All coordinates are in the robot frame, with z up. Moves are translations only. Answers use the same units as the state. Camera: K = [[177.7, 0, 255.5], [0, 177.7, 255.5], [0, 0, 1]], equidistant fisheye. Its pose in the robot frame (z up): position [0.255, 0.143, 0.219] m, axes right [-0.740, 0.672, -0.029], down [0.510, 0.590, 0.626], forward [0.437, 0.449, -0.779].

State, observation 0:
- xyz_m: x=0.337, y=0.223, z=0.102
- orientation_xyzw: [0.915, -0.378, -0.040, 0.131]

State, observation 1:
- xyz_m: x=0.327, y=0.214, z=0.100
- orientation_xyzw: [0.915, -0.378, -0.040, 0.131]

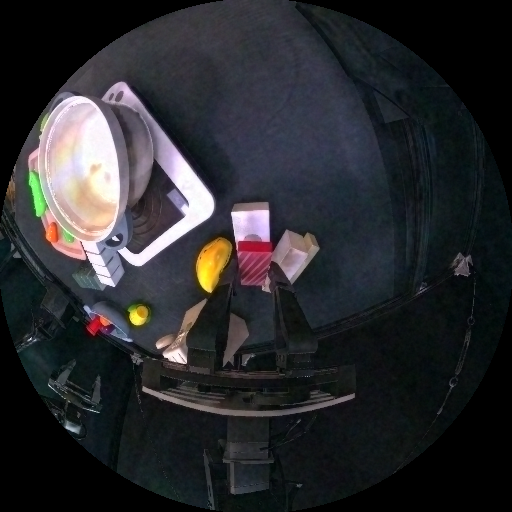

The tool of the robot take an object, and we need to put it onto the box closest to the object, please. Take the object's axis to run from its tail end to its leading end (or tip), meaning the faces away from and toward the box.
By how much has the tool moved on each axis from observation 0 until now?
x=-0.010, y=-0.009, z=-0.002
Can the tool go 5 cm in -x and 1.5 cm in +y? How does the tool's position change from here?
x=-0.050, y=0.015, z=0.000
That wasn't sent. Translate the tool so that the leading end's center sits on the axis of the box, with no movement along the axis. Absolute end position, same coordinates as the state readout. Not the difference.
x=0.327, y=0.211, z=0.100
